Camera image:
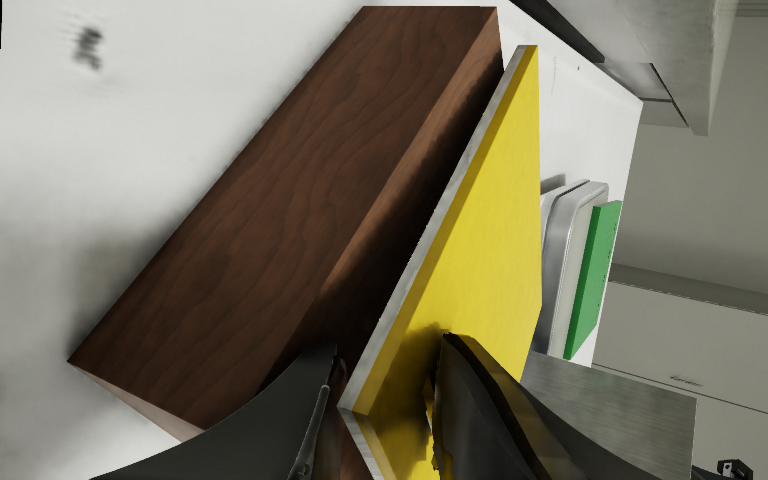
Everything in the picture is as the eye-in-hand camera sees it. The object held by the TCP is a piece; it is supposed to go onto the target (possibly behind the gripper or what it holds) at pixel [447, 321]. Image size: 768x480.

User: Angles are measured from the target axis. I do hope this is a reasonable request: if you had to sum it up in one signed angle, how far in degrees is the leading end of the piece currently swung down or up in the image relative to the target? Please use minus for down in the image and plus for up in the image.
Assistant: -3.4°
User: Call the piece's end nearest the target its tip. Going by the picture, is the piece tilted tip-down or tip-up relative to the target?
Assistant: tip-down
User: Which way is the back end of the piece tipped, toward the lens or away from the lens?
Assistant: Away from the lens
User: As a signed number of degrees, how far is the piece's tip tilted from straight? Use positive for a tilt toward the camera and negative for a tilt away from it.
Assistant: +3.0°
